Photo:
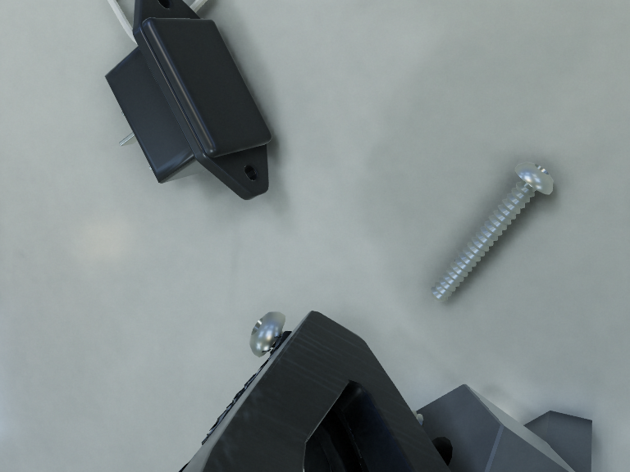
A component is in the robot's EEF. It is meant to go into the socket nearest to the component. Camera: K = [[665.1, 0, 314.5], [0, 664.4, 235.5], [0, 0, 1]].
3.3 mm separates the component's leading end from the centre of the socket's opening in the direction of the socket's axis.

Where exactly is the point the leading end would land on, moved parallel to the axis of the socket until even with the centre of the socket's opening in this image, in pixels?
x=433, y=436
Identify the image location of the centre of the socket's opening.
x=435, y=457
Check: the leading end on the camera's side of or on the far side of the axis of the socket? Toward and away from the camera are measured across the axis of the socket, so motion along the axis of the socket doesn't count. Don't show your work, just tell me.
far side
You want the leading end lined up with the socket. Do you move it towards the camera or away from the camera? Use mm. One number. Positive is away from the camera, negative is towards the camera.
-3.5
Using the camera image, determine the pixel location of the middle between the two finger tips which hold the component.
x=317, y=355
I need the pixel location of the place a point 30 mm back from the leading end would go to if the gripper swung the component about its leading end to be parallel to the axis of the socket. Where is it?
x=284, y=336
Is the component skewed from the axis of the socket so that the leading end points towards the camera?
yes
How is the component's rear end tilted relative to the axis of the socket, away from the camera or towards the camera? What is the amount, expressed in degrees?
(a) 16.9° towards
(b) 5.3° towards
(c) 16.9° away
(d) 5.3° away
d
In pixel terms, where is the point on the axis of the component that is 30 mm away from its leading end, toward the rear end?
x=276, y=338
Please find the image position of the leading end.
x=419, y=427
